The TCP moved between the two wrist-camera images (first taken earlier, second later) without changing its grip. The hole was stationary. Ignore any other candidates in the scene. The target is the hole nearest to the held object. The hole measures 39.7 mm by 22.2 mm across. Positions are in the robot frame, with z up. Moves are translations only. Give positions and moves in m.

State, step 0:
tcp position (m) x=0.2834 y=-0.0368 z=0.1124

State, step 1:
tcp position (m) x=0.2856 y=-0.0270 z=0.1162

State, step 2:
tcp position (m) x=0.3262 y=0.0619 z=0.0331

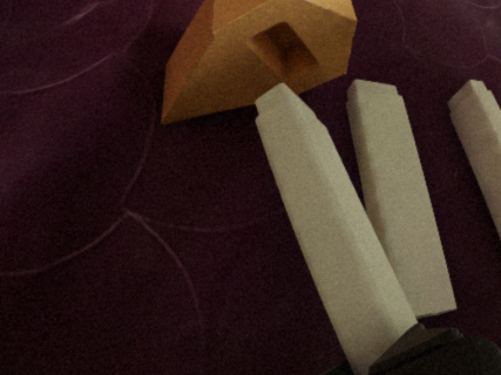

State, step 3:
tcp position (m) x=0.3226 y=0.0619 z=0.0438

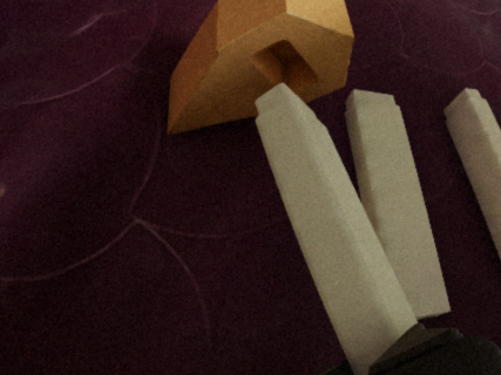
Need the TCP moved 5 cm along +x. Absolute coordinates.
x=0.3726 y=0.0619 z=0.0438

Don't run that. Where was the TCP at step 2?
x=0.3262 y=0.0619 z=0.0331

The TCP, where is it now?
x=0.3226 y=0.0619 z=0.0438
